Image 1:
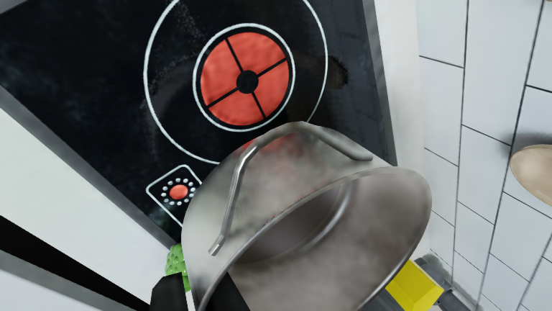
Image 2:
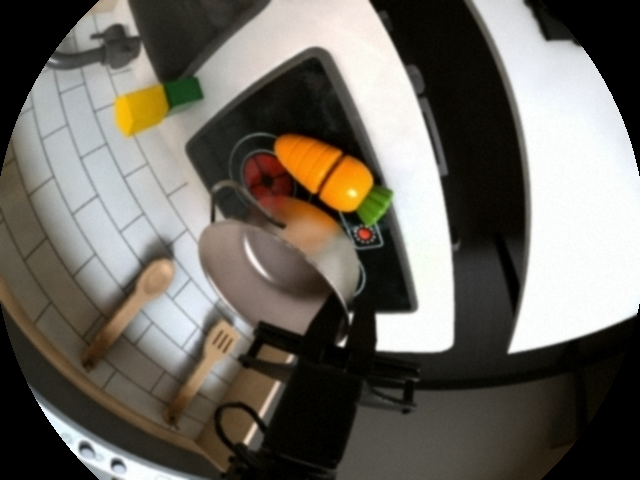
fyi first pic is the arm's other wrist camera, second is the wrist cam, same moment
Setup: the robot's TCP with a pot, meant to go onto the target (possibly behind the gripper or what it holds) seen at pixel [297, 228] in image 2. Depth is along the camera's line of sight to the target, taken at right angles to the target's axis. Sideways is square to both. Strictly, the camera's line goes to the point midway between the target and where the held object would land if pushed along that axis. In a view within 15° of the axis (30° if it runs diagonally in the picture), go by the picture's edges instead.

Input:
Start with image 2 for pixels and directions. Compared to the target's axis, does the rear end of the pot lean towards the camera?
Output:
Yes
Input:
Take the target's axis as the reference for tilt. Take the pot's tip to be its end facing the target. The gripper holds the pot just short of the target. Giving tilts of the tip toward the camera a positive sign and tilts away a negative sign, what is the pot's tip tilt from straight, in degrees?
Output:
-2°
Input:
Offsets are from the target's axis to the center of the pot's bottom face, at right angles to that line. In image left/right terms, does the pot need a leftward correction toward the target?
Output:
Yes
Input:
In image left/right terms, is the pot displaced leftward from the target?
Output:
No
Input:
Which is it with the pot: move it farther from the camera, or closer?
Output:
Move it farther from the camera, 16.3 mm.
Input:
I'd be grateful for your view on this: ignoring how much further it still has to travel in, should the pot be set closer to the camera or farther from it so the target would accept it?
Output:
farther
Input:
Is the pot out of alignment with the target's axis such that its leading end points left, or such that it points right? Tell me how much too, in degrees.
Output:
Right, 3 degrees
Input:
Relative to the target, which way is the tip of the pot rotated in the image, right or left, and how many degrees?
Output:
Right, 3 degrees
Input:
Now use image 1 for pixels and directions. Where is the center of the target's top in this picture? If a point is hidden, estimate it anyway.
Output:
(276, 154)
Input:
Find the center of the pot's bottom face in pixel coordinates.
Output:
(276, 205)
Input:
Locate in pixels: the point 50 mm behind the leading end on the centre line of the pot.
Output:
(326, 276)
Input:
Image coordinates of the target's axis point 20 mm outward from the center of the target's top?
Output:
(290, 169)
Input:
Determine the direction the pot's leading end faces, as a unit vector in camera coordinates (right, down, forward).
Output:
[-0.46, -0.52, 0.72]
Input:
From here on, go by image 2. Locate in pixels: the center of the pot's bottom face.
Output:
(297, 254)
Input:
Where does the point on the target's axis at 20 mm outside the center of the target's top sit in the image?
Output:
(288, 240)
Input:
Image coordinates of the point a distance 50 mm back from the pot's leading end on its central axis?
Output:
(264, 296)
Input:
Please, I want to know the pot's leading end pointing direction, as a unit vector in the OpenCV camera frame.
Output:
[0.38, -0.55, 0.74]
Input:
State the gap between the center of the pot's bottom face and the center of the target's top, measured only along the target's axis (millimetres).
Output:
40.2 mm
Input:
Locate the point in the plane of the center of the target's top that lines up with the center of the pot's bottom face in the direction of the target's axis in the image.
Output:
(315, 226)
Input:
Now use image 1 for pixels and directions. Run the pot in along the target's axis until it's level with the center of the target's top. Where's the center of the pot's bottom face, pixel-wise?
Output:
(249, 169)
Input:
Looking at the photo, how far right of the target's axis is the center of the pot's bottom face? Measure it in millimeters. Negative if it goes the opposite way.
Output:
-20.4
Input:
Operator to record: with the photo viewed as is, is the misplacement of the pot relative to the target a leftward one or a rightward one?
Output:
Leftward
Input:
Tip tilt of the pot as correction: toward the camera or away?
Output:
As correction, the tip should be tilted 4° away from the camera.
